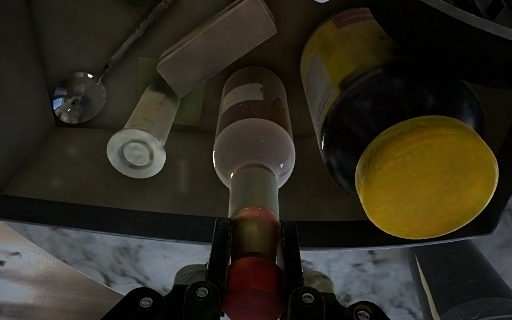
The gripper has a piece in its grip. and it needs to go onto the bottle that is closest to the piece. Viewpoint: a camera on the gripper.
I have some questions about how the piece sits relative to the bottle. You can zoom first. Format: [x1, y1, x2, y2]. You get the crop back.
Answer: [210, 220, 310, 320]
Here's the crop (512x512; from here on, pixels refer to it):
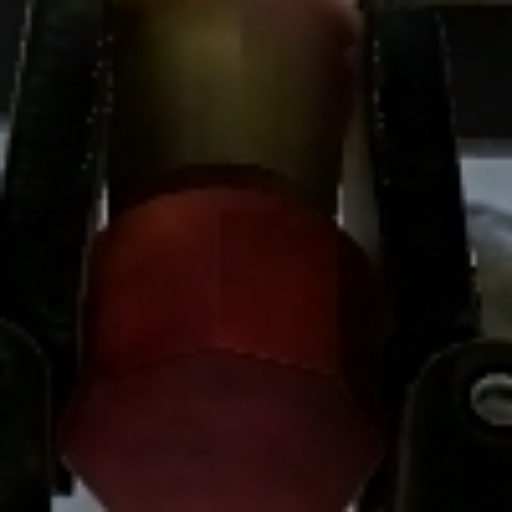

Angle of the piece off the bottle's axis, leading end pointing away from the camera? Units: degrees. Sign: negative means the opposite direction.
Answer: -2.7

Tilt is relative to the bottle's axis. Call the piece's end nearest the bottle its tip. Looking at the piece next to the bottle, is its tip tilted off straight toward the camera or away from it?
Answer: Its tip is tilted off toward the camera.

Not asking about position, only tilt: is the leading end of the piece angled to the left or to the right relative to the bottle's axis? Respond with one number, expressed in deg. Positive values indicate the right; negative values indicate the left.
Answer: 1.0

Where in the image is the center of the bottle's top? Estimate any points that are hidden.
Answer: (222, 243)

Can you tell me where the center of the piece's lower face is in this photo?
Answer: (225, 290)

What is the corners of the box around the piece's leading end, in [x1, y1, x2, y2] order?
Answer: [76, 189, 374, 383]

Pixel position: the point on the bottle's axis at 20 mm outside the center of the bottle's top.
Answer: (221, 452)

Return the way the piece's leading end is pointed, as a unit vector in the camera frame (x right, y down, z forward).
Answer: [0.02, -0.58, 0.82]

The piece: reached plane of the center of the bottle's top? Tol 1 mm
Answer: no

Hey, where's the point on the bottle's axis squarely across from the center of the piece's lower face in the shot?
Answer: (222, 291)

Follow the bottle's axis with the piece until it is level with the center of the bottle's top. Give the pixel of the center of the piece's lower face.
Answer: (225, 242)
